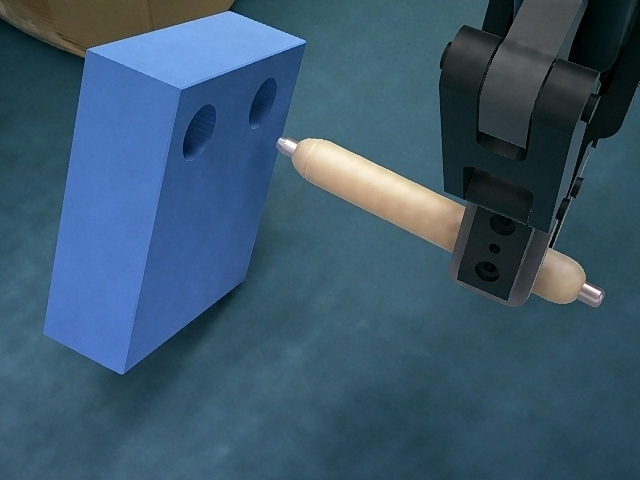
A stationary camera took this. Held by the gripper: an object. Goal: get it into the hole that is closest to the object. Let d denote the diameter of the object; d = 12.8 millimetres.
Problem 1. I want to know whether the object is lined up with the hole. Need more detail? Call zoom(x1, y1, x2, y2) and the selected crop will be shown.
zoom(210, 30, 450, 270)
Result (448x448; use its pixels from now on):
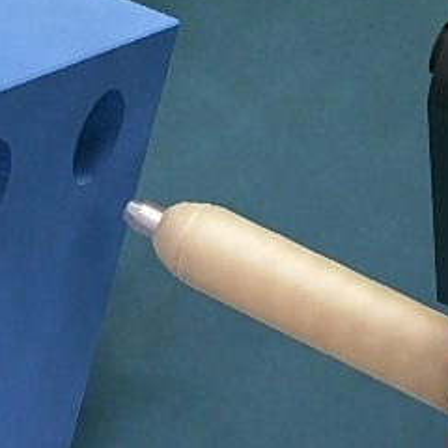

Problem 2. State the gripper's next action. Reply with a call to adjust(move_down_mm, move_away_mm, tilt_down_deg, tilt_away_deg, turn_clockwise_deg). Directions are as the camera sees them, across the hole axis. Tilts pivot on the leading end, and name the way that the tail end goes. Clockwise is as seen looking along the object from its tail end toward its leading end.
adjust(-8.2, -5.6, -3, -3, 0)

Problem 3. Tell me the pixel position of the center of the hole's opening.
(98, 137)

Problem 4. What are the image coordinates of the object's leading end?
(127, 208)

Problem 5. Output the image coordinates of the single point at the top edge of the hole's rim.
(118, 89)

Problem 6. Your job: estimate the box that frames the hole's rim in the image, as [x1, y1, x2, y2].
[72, 88, 124, 184]

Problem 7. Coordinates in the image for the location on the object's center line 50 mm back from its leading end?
(421, 352)

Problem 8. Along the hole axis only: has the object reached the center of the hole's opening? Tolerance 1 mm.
No

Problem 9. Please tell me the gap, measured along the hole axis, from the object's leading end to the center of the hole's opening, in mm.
6.5 mm

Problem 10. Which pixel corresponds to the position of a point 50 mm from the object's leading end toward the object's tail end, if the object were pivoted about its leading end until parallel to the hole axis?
(426, 336)

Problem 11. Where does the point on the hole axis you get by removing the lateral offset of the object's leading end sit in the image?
(136, 152)

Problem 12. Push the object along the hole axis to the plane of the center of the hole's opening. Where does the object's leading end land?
(90, 192)
